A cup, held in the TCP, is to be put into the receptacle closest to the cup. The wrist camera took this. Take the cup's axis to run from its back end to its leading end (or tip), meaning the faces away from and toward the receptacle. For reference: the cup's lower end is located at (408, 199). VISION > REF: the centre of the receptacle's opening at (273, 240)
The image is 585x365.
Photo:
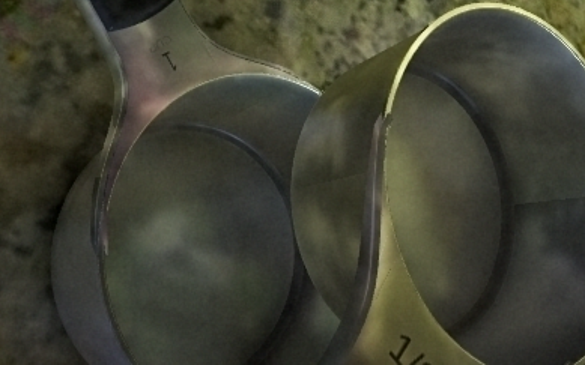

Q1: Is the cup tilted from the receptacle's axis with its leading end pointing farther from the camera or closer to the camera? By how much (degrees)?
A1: 1 degree farther

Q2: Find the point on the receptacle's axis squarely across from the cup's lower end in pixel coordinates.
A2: (364, 226)

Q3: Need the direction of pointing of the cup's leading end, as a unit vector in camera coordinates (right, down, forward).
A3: [-0.62, 0.23, 0.75]

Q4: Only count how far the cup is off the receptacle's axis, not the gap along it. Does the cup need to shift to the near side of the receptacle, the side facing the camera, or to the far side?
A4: near

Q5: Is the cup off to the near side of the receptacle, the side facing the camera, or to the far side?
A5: far

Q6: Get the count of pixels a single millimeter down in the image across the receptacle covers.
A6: 4.1

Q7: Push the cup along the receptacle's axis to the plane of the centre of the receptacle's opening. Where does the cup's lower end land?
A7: (316, 216)

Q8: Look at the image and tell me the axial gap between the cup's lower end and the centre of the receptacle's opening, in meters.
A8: 0.0358
